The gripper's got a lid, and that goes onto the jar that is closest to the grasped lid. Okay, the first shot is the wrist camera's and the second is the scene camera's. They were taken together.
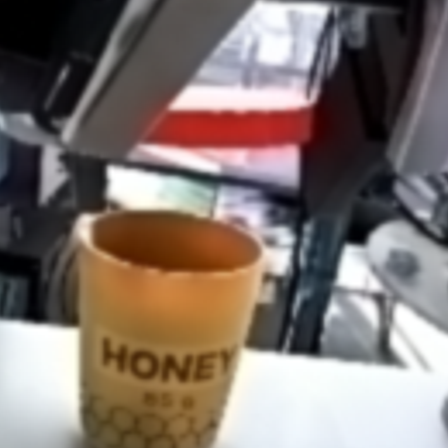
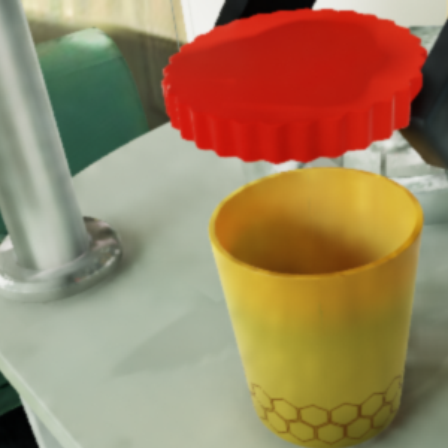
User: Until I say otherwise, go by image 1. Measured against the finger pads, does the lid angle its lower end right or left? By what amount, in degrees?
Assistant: 1.5° right
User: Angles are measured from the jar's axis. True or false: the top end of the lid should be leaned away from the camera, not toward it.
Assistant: False
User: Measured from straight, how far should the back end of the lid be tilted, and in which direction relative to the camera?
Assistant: 3.1°, toward the camera
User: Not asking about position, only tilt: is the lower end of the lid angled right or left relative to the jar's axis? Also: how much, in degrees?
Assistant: 5.7° right
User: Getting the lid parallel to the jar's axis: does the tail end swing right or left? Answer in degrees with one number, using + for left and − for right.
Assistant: -5.7
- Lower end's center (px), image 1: (201, 130)
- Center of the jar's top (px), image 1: (173, 237)
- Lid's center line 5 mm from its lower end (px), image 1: (201, 108)
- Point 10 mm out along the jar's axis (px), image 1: (178, 197)
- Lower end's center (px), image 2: (293, 95)
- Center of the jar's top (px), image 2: (312, 215)
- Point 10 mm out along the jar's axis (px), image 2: (309, 173)
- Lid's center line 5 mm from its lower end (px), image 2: (291, 71)
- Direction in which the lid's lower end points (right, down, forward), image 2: [0.13, 0.78, 0.62]
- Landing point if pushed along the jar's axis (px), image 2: (302, 209)
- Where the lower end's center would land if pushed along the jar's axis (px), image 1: (187, 239)
